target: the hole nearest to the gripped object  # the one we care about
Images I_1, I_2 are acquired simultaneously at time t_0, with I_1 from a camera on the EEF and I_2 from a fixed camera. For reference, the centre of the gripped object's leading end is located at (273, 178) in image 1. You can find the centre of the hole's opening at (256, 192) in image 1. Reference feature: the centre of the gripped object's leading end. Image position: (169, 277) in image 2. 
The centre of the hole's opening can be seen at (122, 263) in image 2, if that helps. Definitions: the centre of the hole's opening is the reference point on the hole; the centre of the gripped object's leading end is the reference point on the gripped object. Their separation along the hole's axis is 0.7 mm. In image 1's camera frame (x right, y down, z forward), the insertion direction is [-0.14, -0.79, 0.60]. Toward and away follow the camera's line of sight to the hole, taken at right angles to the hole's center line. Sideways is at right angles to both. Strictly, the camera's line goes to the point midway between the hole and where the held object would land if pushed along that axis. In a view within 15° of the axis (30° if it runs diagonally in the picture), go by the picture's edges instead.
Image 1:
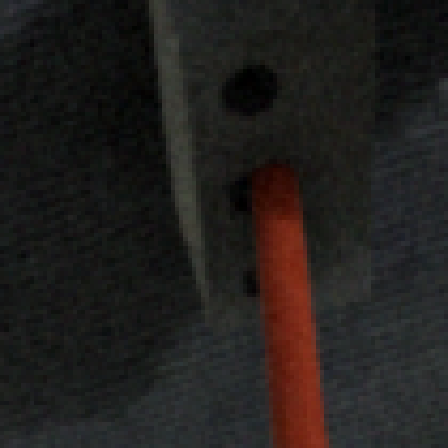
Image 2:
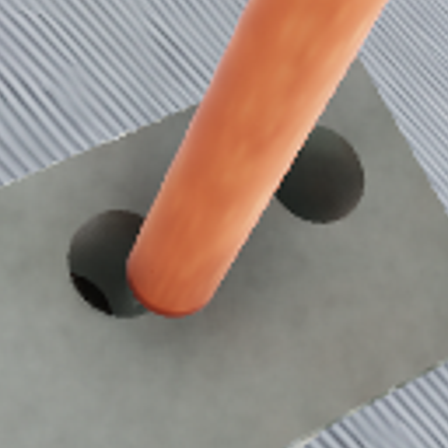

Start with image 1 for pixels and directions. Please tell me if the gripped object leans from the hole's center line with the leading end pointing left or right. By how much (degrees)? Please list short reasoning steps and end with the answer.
Leading end at (273, 178)
50 mm back along its center line: (294, 393)
If it were straight, that would be at (347, 384)
The difference has a component of 53.0 px left
At about 6.56 px/mm, that's 53.0 / 6.56 = 8.1 mm
Its rear end leans asin(8.1 / 50) = 9° that way, so its leading end points right
Final answer: 9 deg right

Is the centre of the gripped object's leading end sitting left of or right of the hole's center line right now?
Right

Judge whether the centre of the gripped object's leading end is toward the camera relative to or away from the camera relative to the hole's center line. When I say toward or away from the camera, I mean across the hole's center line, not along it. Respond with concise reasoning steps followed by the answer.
Image 1: leading end at (273, 178), hole at (256, 192)
Image 2: leading end at (169, 277), hole at (122, 263)
Let g be the gap along the axis, d the offset away from image 1's camera, and s the offset to the right in image 1
s ≈ 3.6 mm
In image 1 it looks -1.3 mm out along the axis: 0.67 g + 0.75 d - 0.01 s = -1.3
In image 2 it looks 2.1 mm out along the axis: 0.39 g - 0.91 d - 0.11 s = 2.1
Solving: g = 0.8 mm, d = -2.4 mm
Final answer: Toward
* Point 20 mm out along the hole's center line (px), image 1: (282, 268)
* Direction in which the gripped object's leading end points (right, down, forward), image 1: [0.02, -0.82, 0.57]
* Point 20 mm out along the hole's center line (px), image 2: (193, 190)
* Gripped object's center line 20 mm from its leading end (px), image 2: (225, 172)
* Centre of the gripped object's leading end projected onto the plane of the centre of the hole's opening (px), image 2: (167, 279)
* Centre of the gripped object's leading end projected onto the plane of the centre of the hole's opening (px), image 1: (272, 175)

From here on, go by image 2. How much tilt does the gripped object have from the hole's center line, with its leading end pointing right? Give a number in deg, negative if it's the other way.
5

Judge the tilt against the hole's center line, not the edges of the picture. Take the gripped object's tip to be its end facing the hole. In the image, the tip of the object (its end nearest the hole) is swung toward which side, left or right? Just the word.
right

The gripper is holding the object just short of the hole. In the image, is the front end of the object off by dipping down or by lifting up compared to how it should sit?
down

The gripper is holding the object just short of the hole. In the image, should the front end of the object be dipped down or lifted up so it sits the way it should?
up
